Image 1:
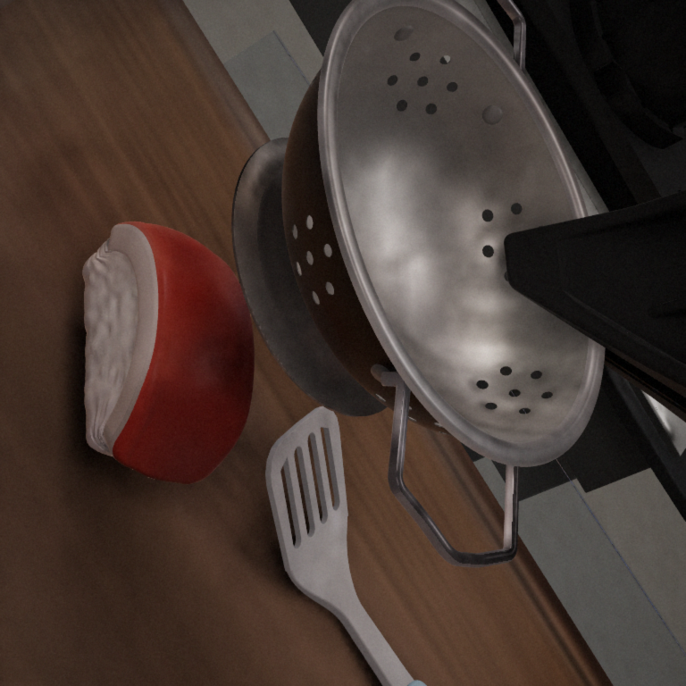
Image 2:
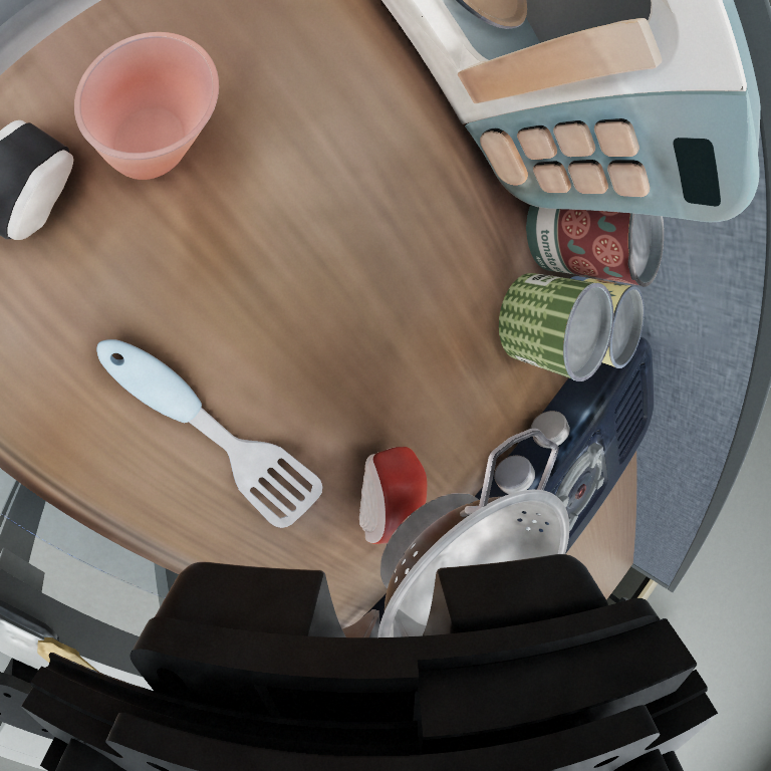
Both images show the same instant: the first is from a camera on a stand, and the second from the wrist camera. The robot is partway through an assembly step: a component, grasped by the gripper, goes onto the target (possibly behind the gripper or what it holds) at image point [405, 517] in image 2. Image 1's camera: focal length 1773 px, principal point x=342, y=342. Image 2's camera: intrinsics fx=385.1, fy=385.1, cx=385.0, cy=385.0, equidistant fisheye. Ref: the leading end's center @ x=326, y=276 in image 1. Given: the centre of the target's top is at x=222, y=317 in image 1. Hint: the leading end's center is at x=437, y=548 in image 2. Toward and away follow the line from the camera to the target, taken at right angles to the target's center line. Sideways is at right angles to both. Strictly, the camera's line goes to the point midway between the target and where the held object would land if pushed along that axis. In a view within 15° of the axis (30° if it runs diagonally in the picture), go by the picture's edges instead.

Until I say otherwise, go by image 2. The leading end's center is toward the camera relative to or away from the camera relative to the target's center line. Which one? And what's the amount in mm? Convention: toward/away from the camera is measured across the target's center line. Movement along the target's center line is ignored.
toward, 2.8 mm
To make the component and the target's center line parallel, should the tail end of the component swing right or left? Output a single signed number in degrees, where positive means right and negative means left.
1
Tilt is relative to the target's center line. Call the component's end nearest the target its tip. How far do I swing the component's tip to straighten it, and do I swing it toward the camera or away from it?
7°, toward the camera
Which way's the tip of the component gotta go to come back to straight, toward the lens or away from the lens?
Toward
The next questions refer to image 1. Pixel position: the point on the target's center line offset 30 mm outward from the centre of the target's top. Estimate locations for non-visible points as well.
x=323, y=262
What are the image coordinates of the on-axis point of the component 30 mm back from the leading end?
x=445, y=233
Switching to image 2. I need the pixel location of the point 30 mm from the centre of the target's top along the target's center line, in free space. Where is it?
x=440, y=551
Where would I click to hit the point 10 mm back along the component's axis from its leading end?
x=449, y=559
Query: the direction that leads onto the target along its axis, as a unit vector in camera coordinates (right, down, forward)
[-0.52, -0.31, 0.79]
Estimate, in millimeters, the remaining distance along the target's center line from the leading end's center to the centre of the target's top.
29.0 mm
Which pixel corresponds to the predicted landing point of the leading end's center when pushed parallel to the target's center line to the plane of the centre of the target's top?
x=402, y=515
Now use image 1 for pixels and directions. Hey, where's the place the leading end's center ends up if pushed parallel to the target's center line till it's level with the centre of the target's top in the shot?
x=228, y=328
